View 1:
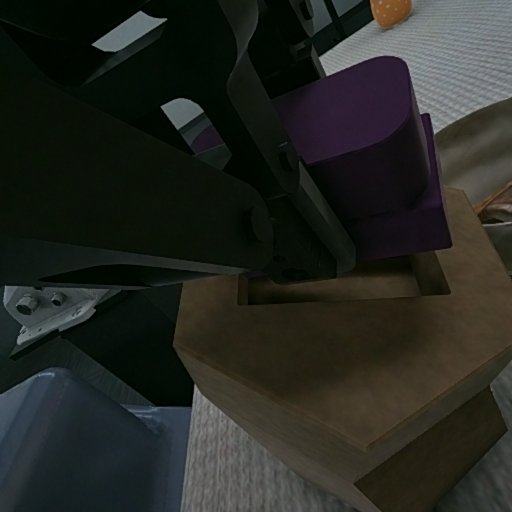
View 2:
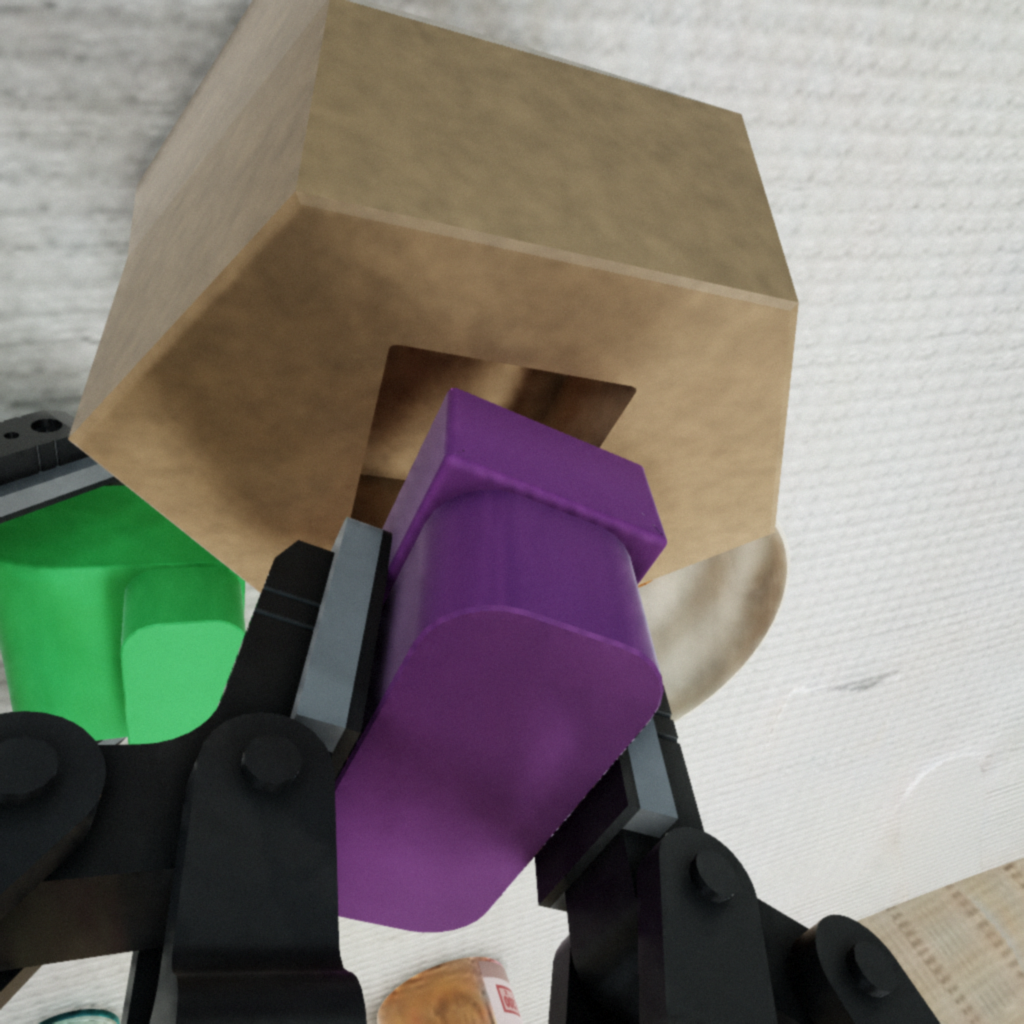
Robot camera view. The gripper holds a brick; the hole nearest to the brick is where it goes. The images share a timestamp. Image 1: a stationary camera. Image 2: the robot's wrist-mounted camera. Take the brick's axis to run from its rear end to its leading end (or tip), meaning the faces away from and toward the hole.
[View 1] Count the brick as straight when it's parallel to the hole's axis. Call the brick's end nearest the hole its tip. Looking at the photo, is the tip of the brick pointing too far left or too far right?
It's pointing too far right.

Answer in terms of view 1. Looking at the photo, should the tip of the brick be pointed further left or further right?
It should be pointed further left.

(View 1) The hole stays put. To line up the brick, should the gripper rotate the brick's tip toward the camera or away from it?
Rotate the tip 11° toward the camera.

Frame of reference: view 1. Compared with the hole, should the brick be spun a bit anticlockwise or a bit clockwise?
anticlockwise

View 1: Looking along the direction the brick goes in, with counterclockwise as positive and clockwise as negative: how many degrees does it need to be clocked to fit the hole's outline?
10°

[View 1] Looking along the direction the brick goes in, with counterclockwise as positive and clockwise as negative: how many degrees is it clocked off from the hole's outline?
-10°
